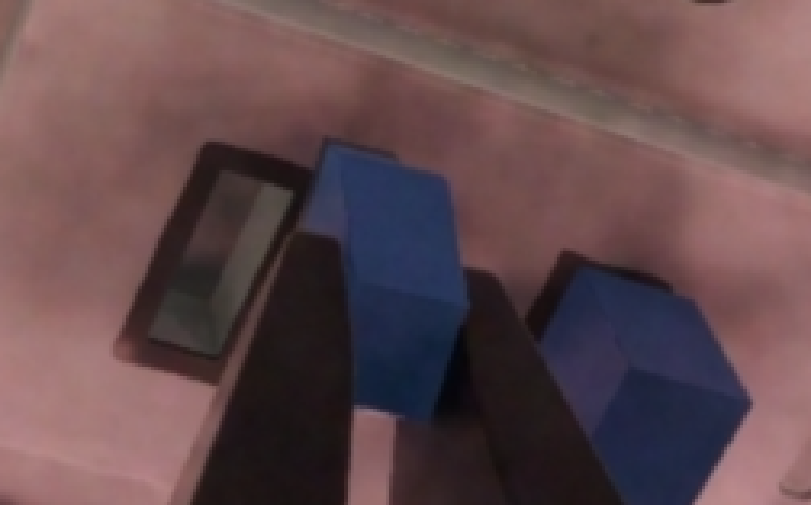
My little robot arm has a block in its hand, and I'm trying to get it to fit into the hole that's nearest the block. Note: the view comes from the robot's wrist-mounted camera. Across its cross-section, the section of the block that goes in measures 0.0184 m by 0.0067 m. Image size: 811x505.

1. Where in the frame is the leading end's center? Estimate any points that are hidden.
(330, 241)
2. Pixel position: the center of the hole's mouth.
(220, 268)
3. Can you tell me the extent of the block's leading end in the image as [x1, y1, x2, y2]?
[265, 135, 395, 344]
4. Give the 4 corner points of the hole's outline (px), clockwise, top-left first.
(221, 167), (298, 192), (218, 363), (144, 341)
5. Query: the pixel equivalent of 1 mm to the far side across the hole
9.3
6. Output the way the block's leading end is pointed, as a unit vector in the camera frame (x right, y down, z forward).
[-0.11, -0.24, 0.96]
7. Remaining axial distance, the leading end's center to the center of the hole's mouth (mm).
4 mm
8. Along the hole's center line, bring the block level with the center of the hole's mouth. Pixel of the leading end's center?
(323, 217)
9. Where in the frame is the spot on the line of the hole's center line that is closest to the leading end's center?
(224, 293)
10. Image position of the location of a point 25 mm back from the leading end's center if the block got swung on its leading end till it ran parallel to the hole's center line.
(372, 407)
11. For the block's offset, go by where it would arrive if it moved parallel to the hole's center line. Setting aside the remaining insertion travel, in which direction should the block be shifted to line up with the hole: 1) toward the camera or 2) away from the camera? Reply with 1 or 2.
2
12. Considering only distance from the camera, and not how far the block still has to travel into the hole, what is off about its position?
It is too close to the camera
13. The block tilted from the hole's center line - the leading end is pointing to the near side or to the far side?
far side
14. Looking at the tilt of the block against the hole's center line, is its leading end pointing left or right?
left
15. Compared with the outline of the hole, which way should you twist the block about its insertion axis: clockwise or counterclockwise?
Twist it clockwise.
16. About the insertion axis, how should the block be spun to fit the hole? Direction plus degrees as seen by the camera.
CW 5°
